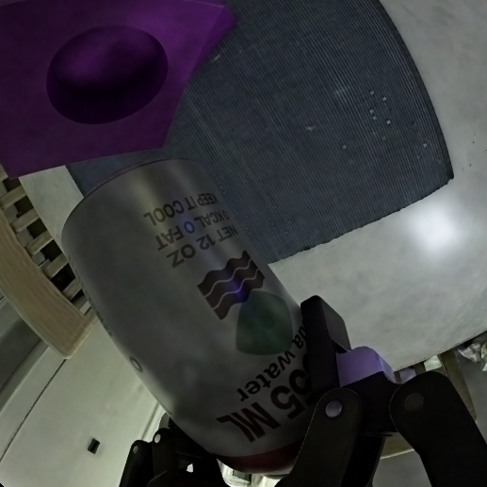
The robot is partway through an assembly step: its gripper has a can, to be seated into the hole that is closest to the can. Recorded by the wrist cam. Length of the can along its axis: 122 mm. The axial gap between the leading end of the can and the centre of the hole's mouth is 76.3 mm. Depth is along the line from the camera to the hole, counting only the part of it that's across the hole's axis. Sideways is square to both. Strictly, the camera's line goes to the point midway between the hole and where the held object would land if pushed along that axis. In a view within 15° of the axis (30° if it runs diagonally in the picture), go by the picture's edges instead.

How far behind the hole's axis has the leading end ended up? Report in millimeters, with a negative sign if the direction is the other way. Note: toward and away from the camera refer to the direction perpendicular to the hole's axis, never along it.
1
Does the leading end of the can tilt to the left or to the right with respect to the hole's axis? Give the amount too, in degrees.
left, 12.7 deg
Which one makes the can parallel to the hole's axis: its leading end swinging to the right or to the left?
right
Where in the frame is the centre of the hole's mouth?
(106, 80)
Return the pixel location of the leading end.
(128, 201)
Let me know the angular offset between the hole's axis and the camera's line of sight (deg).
39.2 deg
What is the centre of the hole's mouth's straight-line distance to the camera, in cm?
15.5 cm
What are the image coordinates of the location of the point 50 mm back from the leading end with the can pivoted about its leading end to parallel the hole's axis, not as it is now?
(168, 320)
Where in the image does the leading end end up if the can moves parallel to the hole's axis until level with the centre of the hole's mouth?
(108, 81)
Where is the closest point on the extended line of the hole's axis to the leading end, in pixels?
(126, 201)
